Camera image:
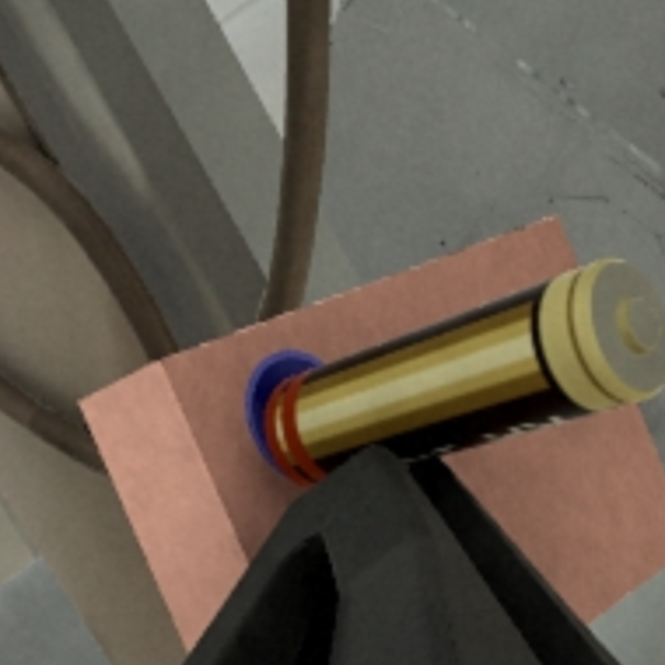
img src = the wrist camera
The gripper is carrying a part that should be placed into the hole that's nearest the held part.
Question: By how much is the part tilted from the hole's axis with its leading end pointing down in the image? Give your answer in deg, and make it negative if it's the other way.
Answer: -2

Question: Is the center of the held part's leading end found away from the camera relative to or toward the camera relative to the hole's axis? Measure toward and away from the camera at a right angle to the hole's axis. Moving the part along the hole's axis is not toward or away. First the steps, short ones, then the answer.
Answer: Leading end at (305, 434), hole at (302, 416)
Gap along the axis ≈ 3.2 mm
Pushed straight in, it lands at (290, 440)
Its miss has a component of 19.8 px toward the camera
Scale that way ≈ 6.13 px/mm
Offset = 19.8 / 6.13 = 3.2 mm
So: toward

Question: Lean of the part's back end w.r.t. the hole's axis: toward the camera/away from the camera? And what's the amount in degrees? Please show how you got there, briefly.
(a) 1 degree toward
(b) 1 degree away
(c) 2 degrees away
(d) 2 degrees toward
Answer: Leading end at (305, 434)
50 mm back along its center line: (643, 323)
If it were straight, that would be at (627, 307)
The difference has a component of 10.1 px away from the camera
At about 6.12 px/mm, that's 10.1 / 6.12 = 1.7 mm
Its back end leans asin(1.7 / 50) = 2° that way, so its leading end points toward the camera
So: c

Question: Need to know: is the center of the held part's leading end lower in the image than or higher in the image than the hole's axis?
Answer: lower
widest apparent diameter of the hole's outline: 122 px
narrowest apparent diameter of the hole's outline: 92 px
